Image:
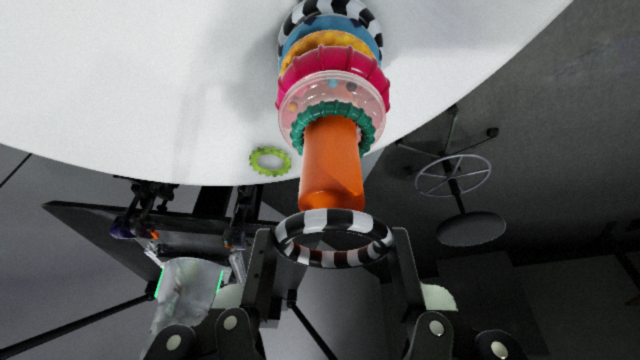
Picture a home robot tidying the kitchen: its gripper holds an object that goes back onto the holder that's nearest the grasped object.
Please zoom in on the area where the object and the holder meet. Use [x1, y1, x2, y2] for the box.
[280, 150, 430, 300]
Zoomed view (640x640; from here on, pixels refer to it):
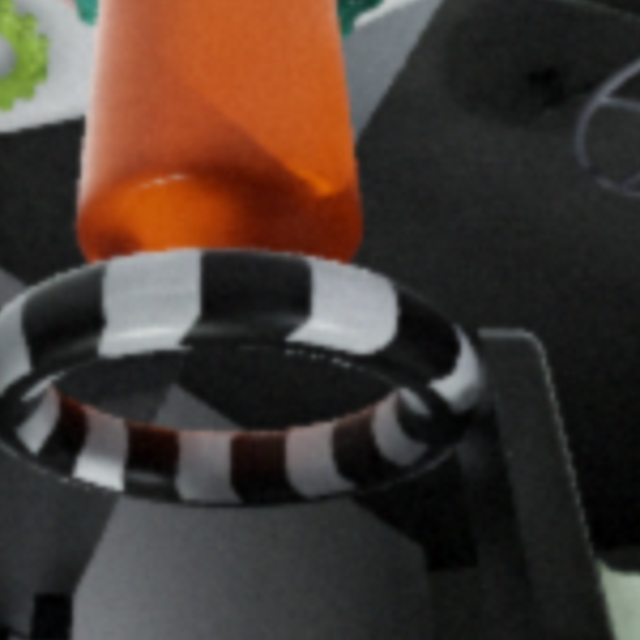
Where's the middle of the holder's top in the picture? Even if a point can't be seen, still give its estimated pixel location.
[218, 253]
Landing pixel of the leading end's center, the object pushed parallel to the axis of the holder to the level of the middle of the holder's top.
[218, 219]
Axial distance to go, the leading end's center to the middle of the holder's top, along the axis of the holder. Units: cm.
2.0 cm
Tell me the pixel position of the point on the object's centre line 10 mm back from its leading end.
[220, 435]
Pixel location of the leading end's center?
[220, 356]
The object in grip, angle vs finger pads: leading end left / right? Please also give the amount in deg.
0°
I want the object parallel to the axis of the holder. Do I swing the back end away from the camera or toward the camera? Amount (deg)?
0°
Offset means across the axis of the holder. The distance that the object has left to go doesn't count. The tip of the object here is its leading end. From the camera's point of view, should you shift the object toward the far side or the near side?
The far side
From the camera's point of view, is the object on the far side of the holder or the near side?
The near side
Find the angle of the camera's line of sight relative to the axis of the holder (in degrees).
60°
